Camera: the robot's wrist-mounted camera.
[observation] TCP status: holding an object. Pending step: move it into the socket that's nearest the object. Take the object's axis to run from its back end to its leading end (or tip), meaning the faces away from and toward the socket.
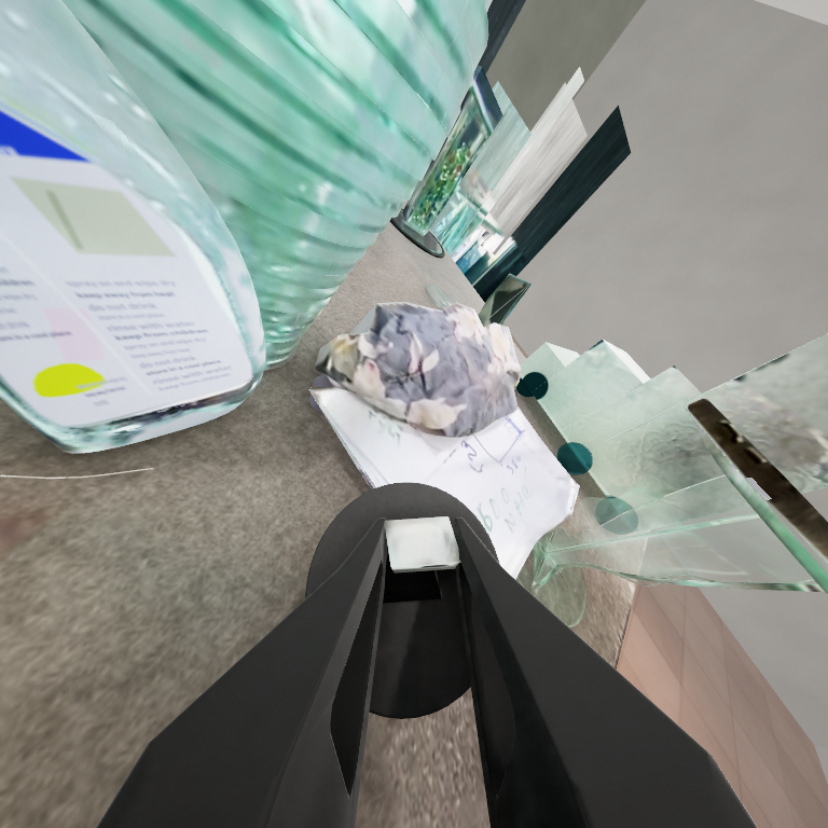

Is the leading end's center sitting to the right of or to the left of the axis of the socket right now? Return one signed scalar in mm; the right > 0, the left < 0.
7
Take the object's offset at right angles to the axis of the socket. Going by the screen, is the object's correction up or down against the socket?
The correction is down on the screen.
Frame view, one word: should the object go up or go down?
down
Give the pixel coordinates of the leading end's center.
(421, 549)
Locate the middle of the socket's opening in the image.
(403, 575)
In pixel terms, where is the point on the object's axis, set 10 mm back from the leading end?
(421, 544)
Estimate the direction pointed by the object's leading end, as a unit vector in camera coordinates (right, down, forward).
[0.01, 0.60, 0.80]
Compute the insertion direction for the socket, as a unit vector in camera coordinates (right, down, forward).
[0.03, 0.59, 0.81]
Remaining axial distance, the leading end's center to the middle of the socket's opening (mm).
Hard to tell from nearly end-on: roughly 0 to 10 mm. A look from the side would settle it.
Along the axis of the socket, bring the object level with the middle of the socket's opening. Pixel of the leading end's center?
(421, 549)
